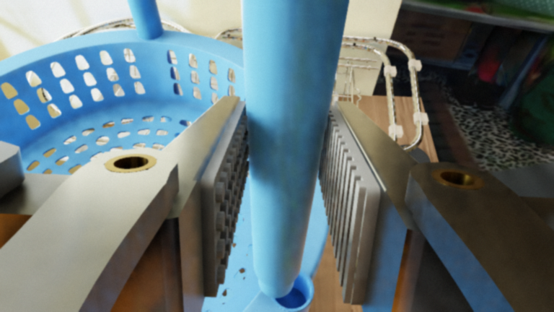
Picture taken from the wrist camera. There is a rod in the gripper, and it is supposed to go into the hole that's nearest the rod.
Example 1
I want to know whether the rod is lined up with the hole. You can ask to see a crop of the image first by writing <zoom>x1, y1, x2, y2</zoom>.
<zoom>210, 192, 330, 312</zoom>
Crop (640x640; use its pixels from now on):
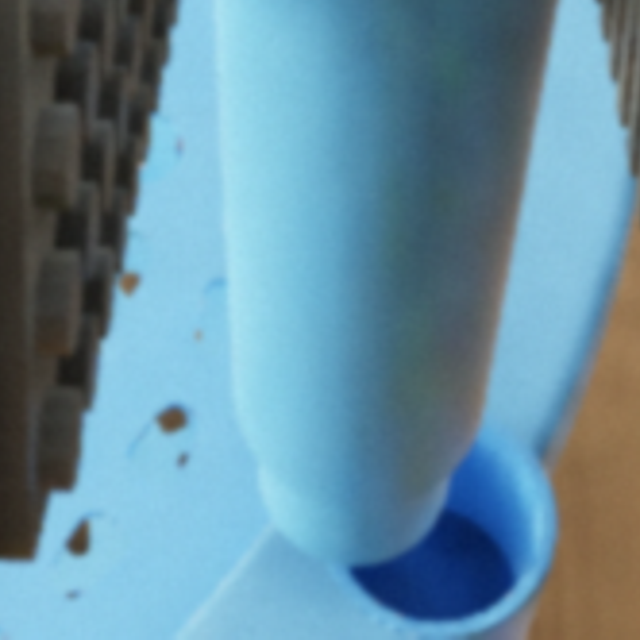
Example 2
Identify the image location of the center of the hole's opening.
x=437, y=514
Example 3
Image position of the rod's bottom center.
x=353, y=473
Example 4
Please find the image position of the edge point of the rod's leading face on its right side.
x=448, y=483
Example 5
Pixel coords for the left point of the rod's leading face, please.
x=260, y=464
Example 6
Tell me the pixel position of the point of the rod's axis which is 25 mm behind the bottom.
x=362, y=352
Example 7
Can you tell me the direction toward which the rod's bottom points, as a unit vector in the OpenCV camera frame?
[-0.03, 0.65, 0.76]
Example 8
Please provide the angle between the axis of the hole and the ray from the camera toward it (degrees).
18°
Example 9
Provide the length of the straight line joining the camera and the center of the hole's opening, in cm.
20.4 cm
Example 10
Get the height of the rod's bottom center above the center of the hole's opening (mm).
9.4 mm
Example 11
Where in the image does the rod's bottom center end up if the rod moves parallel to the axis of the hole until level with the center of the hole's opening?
x=352, y=508
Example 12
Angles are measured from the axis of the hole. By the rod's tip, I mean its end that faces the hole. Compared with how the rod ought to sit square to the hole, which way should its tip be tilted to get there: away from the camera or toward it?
Away from the camera
